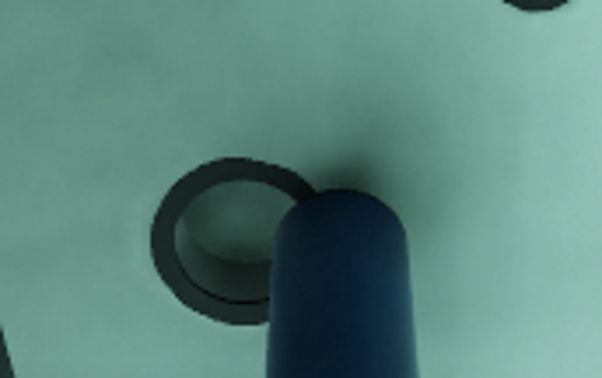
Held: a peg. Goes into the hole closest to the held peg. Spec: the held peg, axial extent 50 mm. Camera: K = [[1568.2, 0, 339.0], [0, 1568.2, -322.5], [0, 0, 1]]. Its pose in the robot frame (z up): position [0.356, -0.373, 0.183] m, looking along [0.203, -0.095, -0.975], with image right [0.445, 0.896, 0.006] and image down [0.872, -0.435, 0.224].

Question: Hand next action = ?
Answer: Shift the peg 11.5 mm left and 1.7 mm away from the camera. Then guide it straight in.
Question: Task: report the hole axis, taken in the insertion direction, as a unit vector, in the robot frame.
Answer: [0.00, 0.00, -1.00]
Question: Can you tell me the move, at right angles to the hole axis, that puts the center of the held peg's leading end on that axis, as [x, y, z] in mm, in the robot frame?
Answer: [-4.1, -10.9, 0.0]
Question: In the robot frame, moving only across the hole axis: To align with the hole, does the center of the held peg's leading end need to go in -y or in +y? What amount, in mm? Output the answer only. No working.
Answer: -y, 10.9 mm
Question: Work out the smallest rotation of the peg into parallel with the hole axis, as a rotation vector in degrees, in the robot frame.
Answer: [1, 1, 0]
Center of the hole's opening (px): (243, 243)
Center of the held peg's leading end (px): (340, 248)
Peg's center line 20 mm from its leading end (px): (341, 353)
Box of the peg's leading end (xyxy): [273, 186, 408, 308]
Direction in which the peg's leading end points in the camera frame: [-0.01, -0.20, 0.98]
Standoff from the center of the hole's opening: 2.9 mm
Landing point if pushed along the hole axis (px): (340, 234)
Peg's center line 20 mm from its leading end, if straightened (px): (341, 357)
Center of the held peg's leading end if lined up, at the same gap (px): (242, 257)
